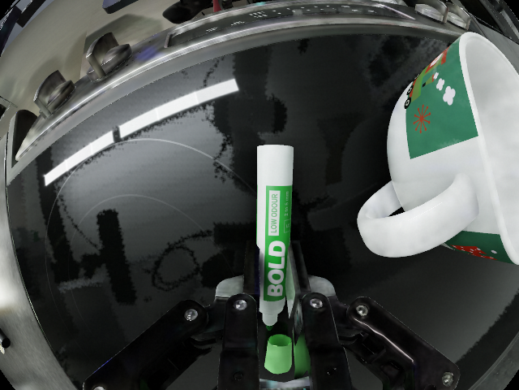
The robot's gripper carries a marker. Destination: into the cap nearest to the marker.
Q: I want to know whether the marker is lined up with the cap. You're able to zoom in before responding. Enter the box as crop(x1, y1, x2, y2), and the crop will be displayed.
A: crop(210, 290, 310, 390)
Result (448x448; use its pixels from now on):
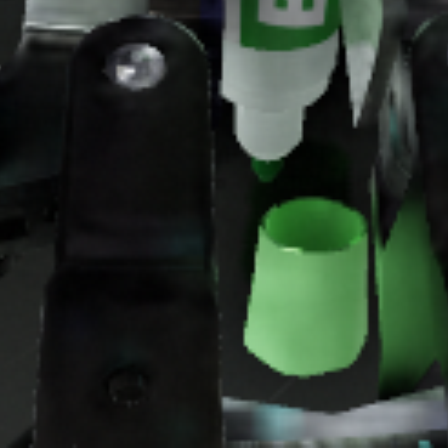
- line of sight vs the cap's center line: 55 deg

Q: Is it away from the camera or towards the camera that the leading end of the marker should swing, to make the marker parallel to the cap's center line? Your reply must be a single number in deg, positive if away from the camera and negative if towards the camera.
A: -10

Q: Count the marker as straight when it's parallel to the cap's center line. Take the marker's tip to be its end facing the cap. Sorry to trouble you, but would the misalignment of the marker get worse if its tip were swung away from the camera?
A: Yes
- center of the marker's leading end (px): (266, 179)
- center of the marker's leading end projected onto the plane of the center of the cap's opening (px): (265, 208)

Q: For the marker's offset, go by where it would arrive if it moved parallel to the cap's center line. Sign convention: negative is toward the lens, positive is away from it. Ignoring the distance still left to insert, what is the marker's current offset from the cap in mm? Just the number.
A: 3.9

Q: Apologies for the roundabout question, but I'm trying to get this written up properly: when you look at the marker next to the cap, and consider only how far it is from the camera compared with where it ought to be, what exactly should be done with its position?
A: Move it closer to the camera
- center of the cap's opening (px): (313, 224)
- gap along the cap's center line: 5.5 mm
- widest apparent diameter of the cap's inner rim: 96 px
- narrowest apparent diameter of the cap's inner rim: 52 px
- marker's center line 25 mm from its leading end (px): (273, 44)
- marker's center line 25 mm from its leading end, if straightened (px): (271, 30)
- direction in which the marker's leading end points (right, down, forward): [-0.02, 0.99, 0.11]
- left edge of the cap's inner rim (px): (265, 223)
